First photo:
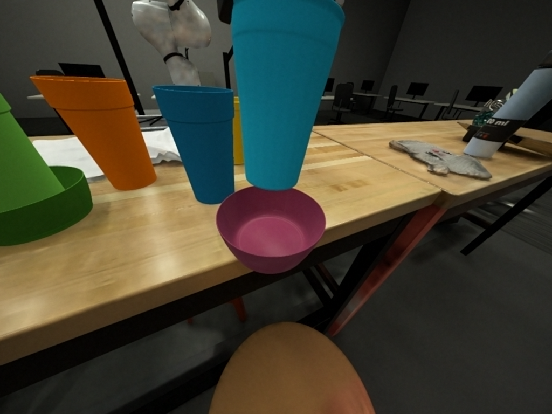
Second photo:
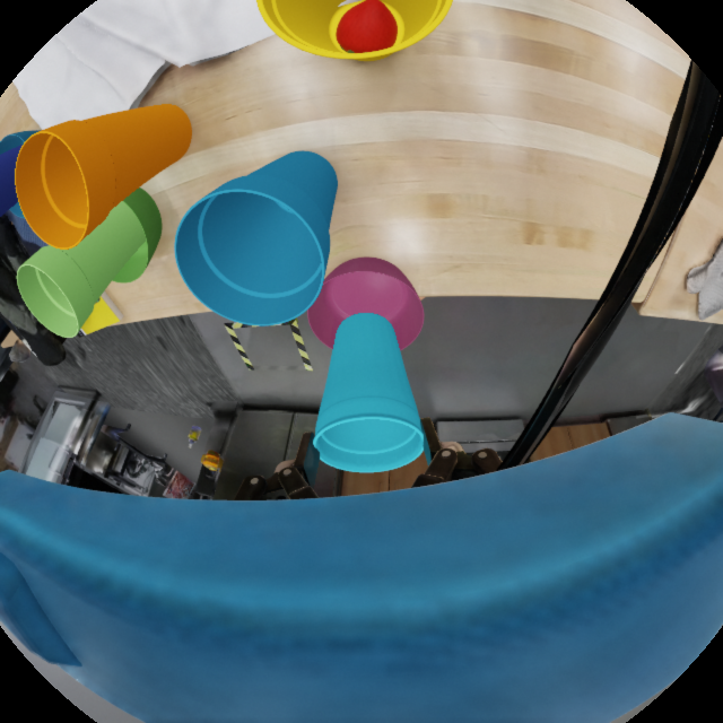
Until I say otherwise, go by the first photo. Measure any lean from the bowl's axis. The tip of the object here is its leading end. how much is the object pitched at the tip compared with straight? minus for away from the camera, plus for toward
+6°
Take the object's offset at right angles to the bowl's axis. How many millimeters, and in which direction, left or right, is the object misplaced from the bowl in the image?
2 mm, left
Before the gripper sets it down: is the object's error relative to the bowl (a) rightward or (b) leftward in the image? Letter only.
b
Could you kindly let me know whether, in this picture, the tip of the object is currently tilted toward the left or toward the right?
The tip is tilted toward the left.
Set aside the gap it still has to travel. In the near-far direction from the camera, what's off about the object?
It's too far from the camera.
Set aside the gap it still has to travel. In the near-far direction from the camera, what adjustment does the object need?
Move it nearer the camera.
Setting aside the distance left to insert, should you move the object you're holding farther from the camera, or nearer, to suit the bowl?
Nearer
